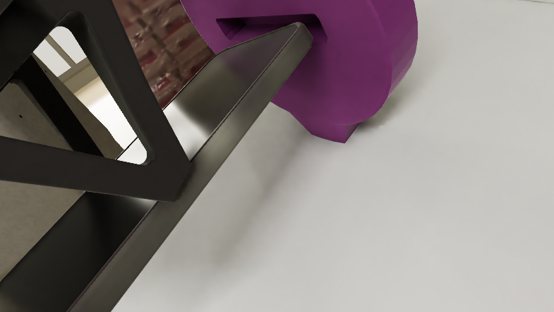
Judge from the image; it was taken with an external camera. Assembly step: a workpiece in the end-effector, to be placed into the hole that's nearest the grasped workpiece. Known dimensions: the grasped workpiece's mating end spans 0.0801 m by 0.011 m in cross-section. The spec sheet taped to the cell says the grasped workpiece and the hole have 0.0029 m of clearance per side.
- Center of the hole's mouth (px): (264, 29)
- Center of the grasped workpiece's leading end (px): (262, 43)
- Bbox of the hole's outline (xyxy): [214, 13, 330, 42]
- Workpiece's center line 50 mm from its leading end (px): (209, 105)
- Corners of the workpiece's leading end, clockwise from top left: (222, 48), (301, 18), (313, 36), (233, 62)
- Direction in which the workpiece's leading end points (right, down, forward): [0.53, -0.68, 0.50]
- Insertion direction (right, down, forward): [0.63, -0.69, 0.37]
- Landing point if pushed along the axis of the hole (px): (270, 35)
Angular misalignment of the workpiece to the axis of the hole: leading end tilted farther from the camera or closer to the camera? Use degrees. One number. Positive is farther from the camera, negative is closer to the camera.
+9
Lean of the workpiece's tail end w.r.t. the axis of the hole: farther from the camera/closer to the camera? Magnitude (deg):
Closer, 9°
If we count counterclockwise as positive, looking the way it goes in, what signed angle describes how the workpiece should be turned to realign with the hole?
-10°
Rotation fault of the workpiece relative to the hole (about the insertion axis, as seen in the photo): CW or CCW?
CCW
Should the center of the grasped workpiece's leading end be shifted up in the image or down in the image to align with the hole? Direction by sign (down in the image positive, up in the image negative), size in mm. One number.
-4.8
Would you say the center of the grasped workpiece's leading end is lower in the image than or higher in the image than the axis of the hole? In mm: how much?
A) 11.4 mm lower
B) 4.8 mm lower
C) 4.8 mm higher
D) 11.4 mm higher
B
